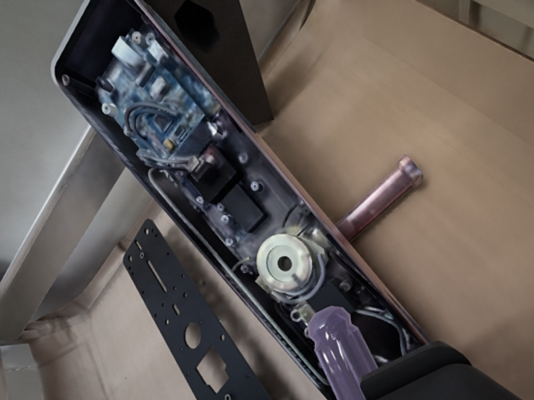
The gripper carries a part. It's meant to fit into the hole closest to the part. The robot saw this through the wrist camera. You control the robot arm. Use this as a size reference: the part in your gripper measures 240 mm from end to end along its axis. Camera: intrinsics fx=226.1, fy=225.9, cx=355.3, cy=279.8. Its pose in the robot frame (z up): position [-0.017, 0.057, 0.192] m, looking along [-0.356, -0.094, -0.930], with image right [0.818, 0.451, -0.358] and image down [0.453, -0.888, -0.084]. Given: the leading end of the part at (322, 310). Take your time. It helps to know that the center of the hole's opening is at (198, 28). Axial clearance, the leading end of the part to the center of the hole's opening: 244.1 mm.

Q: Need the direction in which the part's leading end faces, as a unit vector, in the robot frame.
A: [-0.82, 0.56, 0.10]
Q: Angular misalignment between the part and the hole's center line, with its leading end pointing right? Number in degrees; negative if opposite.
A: -1
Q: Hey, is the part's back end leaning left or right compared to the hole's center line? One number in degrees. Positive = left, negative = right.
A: -1
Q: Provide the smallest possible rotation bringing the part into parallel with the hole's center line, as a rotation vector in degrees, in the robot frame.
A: [-3, -5, 2]
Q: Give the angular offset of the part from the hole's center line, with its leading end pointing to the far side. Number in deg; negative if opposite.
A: -6
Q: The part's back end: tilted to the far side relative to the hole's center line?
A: Yes
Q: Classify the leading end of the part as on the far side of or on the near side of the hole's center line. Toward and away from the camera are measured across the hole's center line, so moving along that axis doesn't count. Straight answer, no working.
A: Near side
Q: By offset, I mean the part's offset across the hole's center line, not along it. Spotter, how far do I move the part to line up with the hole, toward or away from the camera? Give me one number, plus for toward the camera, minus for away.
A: -2.1 mm
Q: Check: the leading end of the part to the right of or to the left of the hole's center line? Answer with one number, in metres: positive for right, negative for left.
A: -0.0036
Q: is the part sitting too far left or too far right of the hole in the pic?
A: too far left
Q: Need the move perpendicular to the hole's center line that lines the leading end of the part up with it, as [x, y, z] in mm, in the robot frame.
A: [1.3, 2.0, -3.5]
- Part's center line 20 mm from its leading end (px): (340, 347)
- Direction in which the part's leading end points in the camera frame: [-0.45, -0.88, 0.14]
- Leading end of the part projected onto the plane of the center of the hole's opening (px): (192, 26)
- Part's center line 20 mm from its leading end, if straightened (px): (339, 348)
